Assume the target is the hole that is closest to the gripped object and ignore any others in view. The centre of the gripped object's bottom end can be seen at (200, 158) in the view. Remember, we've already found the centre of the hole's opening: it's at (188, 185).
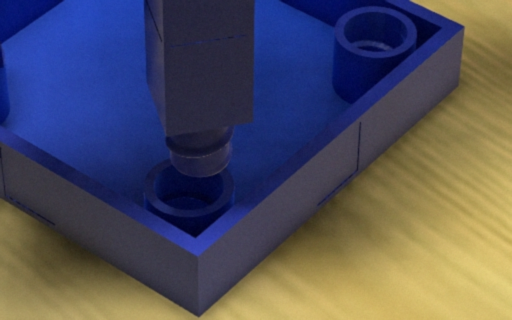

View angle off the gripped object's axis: 49 degrees
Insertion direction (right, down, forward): [-0.01, 0.74, 0.67]
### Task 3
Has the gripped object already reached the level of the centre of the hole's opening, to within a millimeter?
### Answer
No
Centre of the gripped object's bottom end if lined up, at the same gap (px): (188, 155)
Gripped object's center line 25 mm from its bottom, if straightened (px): (199, 103)
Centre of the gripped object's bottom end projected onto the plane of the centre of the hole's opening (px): (200, 189)
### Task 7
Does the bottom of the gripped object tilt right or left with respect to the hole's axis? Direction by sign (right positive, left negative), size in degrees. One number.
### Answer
0
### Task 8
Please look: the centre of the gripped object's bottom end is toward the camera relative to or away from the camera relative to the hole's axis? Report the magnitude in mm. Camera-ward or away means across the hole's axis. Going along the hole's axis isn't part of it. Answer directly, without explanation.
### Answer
1.9 mm toward
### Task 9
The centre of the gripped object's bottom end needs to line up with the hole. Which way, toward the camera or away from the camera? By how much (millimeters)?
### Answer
1.9 mm away
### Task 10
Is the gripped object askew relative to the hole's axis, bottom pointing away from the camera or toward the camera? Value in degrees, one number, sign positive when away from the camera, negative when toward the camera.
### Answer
-1
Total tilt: 1 degree
